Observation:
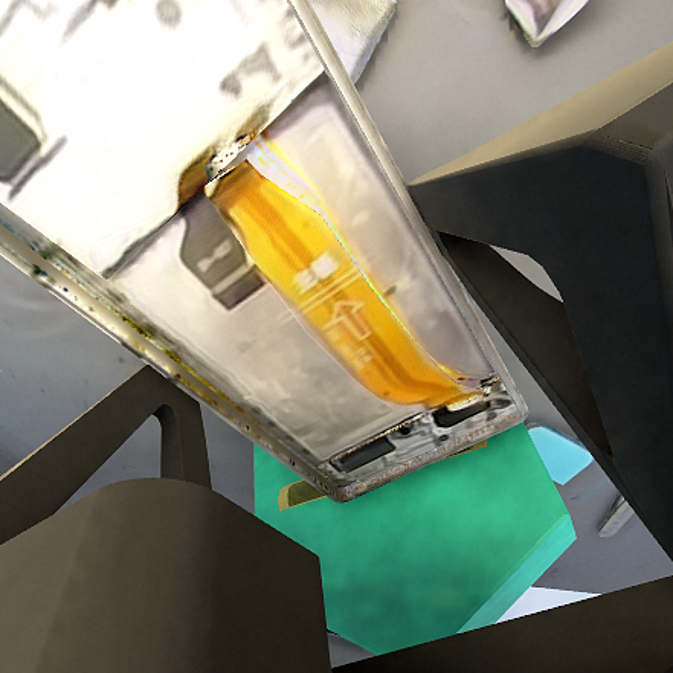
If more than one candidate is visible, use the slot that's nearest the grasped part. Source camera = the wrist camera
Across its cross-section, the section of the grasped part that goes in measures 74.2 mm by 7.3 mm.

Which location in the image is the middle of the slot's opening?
[371, 469]
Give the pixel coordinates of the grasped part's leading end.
[425, 459]
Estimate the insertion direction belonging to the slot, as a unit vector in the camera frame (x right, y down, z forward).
[0.53, 0.52, 0.68]
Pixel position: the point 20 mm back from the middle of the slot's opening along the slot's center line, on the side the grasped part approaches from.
[348, 449]
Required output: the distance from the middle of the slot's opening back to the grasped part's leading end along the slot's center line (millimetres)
3 mm
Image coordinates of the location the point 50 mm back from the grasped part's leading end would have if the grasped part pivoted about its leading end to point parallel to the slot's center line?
[366, 391]
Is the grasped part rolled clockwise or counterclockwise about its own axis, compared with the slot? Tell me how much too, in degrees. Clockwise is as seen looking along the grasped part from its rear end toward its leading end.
Counterclockwise, 5 degrees
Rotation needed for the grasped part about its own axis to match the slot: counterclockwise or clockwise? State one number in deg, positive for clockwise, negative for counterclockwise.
+5
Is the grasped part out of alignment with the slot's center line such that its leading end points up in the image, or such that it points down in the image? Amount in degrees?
Down, 8 degrees
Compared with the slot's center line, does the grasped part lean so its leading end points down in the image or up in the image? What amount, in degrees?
Down, 8 degrees
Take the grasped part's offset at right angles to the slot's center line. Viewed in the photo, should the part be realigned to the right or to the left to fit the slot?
Left
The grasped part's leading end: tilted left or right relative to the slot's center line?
Right
